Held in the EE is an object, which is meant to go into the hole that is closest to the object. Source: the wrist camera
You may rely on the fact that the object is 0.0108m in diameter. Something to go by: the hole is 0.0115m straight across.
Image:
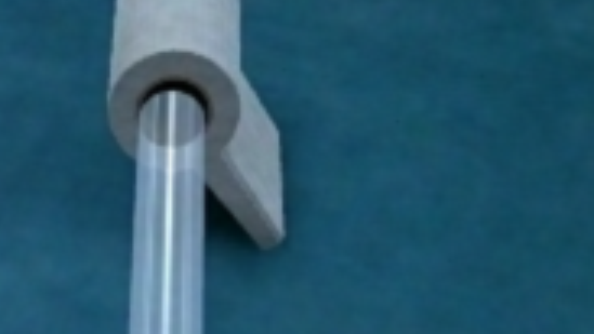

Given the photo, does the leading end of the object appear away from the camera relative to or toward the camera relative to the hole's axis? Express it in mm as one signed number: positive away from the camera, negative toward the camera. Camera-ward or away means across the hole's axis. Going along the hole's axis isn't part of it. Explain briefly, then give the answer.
Leading end at (171,120), hole at (174,112)
Gap along the axis ≈ 0.5 mm
Pushed straight in, it lands at (171,118)
Its miss has a component of 5.9 px away from the camera
Scale that way ≈ 5.51 px/mm
Offset = 5.9 / 5.51 = 1.1 mm
Final answer: 1.1
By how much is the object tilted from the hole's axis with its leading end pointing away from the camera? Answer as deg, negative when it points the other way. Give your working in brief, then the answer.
Leading end at (171,120)
30 mm back along its center line: (168,237)
If it were straight, that would be at (168,225)
The difference has a component of 12.4 px away from the camera
At about 5.54 px/mm, that's 12.4 / 5.54 = 2.2 mm
Its tail end leans asin(2.2 / 30) = 4° that way, so its leading end points toward the camera
Final answer: -4
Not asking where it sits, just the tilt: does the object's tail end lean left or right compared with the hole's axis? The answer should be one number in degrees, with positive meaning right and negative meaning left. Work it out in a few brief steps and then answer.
Leading end at (171,120)
30 mm back along its center line: (168,237)
If it were straight, that would be at (168,225)
The difference has a component of 0.7 px right
At about 6.45 px/mm, that's 0.7 / 6.45 = 0.1 mm
Its tail end leans asin(0.1 / 30) = 0° that way
Final answer: 0
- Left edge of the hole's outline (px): (139,112)
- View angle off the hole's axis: 30°
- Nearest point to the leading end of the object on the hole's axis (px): (174,114)
